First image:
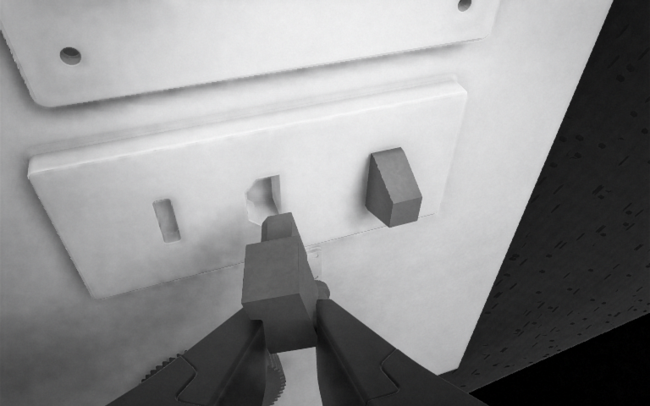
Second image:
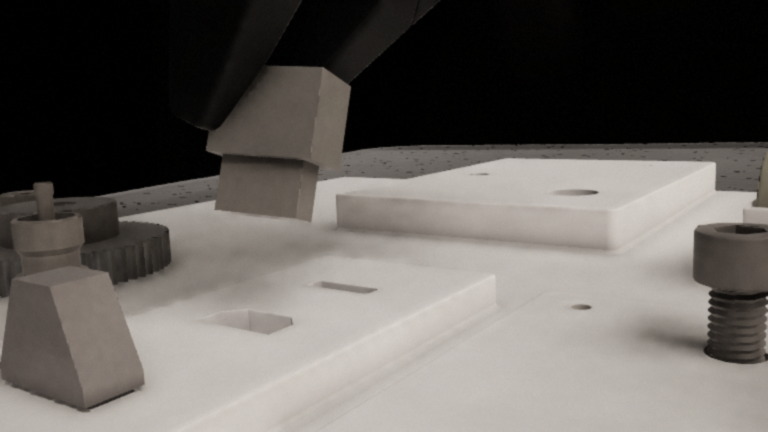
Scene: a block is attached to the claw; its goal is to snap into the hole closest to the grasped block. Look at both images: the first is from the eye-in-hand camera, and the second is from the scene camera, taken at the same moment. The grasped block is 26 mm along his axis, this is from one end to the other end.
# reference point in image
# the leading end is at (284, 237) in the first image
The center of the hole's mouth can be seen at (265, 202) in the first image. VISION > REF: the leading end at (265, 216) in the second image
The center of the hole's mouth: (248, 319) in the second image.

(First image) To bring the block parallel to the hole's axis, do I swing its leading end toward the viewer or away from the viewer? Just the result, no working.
Toward

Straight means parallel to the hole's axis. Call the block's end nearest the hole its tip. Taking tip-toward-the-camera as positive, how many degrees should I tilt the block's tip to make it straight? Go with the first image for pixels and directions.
4 degrees

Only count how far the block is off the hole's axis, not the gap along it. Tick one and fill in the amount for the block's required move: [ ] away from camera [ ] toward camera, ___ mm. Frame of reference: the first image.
Away from camera, 6.1 mm

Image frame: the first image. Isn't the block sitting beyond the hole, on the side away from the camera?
No

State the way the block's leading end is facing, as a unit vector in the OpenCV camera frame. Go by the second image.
[-0.13, 0.99, -0.07]

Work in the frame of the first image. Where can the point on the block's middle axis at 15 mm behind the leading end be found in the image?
(284, 284)

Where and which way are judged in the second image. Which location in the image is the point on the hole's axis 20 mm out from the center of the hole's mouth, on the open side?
(241, 215)

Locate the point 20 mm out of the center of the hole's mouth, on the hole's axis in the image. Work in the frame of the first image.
(284, 252)

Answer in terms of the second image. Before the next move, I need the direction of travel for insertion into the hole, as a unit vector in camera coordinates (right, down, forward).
[0.04, 0.99, 0.16]

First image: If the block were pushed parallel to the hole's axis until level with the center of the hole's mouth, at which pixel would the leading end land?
(264, 186)

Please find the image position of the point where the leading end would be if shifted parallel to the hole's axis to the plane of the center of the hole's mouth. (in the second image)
(272, 324)

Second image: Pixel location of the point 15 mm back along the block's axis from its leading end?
(277, 134)

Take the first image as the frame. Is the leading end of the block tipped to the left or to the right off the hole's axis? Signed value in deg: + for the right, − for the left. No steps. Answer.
16

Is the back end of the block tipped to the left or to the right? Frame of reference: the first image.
left
